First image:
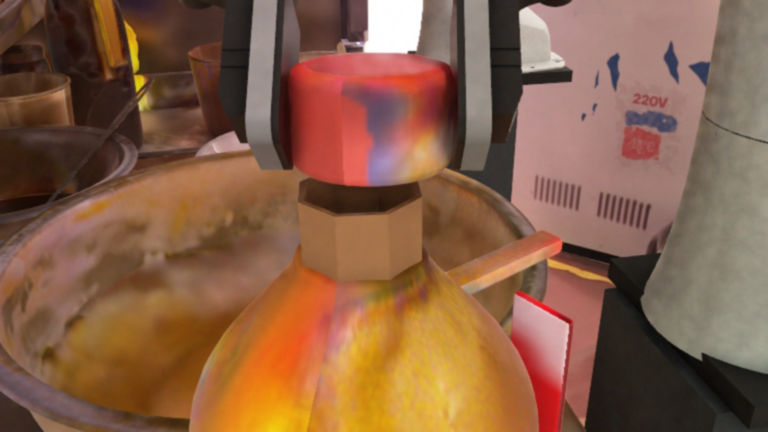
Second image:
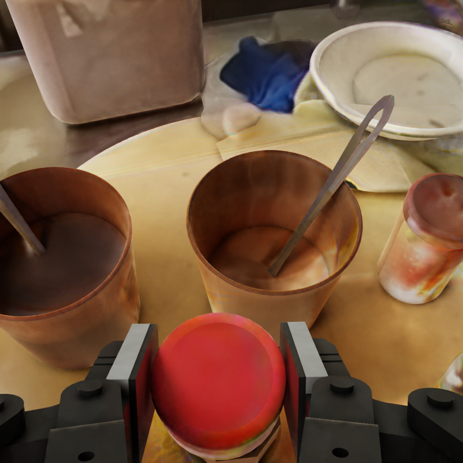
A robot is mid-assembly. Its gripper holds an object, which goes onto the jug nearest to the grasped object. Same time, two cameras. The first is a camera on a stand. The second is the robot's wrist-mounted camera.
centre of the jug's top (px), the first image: (358, 188)
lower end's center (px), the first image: (372, 161)
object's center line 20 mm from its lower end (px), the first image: (370, 72)
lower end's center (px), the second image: (219, 394)
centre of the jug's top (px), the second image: (231, 409)
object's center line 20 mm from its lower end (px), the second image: (219, 376)
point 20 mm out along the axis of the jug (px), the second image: (231, 388)
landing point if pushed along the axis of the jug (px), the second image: (220, 402)
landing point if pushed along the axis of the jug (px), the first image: (372, 192)
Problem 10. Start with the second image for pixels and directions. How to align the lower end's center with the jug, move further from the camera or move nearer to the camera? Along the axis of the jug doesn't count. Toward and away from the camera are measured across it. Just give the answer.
nearer
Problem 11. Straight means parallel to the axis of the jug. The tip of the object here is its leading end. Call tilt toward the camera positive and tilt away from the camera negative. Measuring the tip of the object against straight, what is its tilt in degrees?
-4°
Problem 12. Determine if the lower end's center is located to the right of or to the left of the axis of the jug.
left
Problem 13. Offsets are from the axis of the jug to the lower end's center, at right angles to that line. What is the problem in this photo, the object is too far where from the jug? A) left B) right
A
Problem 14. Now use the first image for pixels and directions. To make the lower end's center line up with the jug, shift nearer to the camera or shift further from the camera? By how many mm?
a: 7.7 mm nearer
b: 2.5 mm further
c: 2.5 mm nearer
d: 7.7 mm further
b
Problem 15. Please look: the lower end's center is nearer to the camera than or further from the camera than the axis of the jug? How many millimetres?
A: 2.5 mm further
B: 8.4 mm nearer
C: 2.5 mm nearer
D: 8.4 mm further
C
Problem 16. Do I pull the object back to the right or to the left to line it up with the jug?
left
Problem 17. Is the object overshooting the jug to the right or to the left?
right
